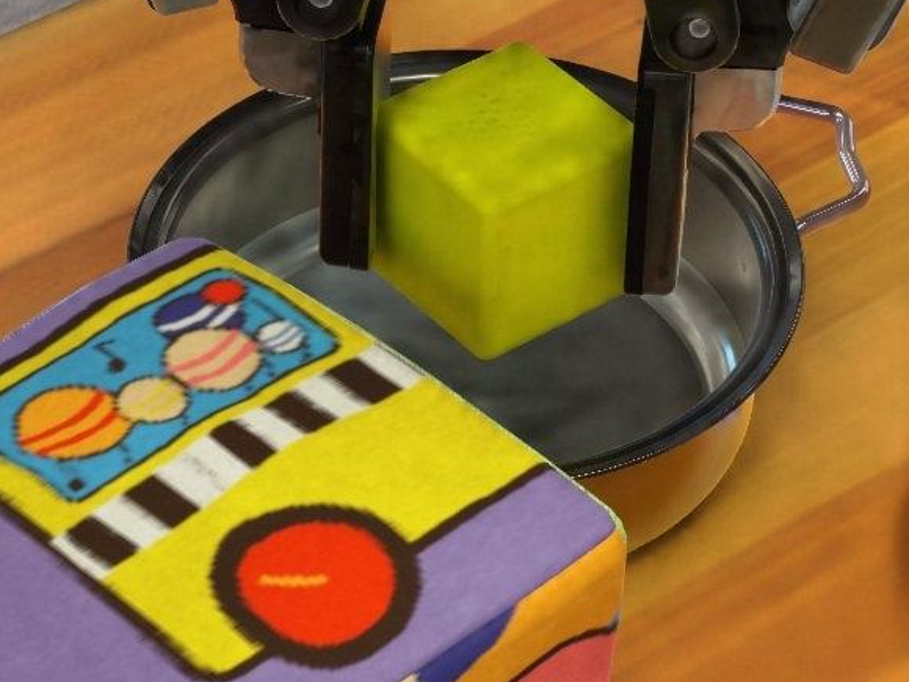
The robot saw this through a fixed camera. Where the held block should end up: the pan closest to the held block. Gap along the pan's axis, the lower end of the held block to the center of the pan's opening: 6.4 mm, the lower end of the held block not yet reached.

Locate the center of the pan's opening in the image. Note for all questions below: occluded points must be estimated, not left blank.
(466, 254)
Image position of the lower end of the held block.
(500, 278)
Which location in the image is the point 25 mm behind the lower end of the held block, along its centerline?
(505, 140)
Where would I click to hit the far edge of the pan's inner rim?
(473, 55)
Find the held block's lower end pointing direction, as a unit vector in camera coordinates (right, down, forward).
[-0.01, 0.76, 0.65]
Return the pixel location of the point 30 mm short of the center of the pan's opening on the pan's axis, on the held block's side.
(470, 93)
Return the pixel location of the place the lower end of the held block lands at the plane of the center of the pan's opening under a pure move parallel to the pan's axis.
(499, 312)
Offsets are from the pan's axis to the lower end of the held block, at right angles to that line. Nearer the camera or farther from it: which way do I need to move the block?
Farther from it.
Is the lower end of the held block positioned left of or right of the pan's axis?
right
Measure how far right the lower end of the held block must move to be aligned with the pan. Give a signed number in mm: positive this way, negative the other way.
-5.1
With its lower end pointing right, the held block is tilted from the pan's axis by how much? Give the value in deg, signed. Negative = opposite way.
0
